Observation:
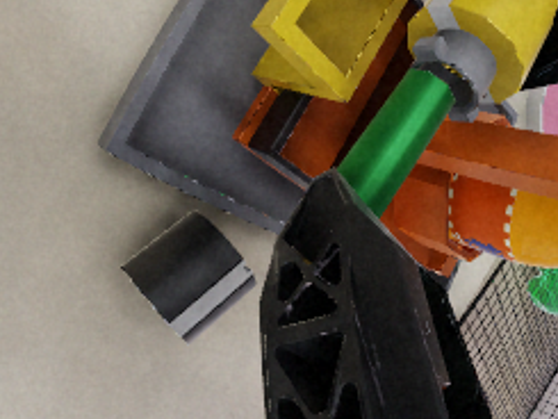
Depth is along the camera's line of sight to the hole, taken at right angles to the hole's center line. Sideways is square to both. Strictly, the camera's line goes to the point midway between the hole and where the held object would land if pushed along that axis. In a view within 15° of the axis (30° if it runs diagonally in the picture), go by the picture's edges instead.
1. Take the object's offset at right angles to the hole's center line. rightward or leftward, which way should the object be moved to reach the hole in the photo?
rightward

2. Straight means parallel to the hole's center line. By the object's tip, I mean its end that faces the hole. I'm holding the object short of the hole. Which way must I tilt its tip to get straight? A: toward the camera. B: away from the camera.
B
